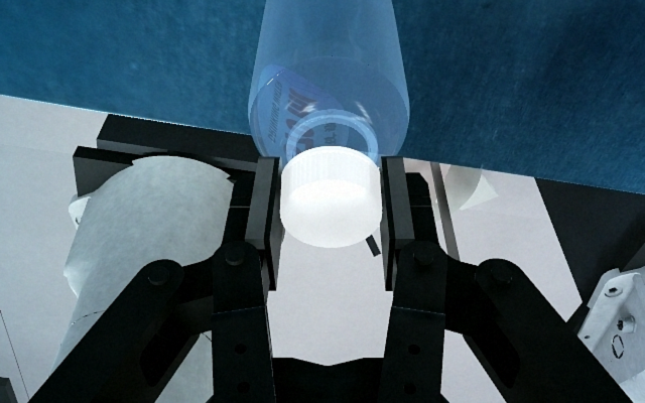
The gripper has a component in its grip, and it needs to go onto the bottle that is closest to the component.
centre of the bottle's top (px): x=332, y=153
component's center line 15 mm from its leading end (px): x=331, y=218
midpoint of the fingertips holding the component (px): x=330, y=191
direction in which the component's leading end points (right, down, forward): [0.01, -0.75, 0.67]
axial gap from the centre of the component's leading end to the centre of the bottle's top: 1.7 cm
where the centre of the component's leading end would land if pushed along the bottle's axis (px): x=330, y=148
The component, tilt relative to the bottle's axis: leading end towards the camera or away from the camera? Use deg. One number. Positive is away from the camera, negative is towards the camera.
-5
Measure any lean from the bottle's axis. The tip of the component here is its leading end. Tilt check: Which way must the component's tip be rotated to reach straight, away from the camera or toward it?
The tip must be rotated 5° away from the camera.
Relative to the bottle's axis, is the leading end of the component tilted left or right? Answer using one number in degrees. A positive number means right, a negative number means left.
0
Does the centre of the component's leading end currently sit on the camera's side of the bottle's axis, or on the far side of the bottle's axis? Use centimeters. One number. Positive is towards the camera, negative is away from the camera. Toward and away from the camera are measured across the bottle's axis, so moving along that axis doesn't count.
0.2
